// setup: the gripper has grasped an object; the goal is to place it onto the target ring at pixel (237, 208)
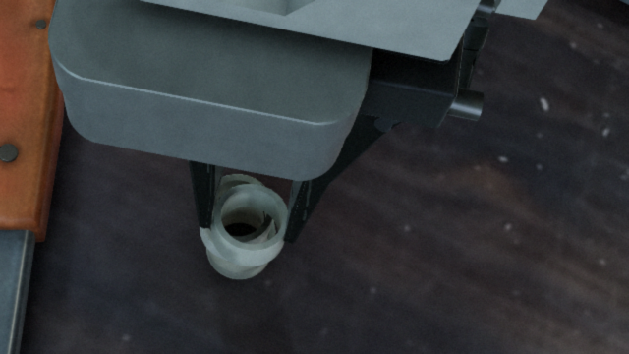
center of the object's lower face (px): (248, 233)
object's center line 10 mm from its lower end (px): (251, 217)
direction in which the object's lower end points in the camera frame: [-0.14, 0.50, 0.86]
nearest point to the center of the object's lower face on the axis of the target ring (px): (238, 205)
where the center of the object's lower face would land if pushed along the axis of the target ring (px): (247, 236)

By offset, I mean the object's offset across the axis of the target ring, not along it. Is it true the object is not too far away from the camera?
Yes

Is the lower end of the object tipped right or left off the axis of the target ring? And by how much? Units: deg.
1.5 degrees left

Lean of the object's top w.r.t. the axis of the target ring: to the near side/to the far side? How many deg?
9.9 degrees to the far side

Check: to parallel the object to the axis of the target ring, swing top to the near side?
yes

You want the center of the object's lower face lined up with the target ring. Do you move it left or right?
left

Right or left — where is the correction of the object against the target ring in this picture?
Left
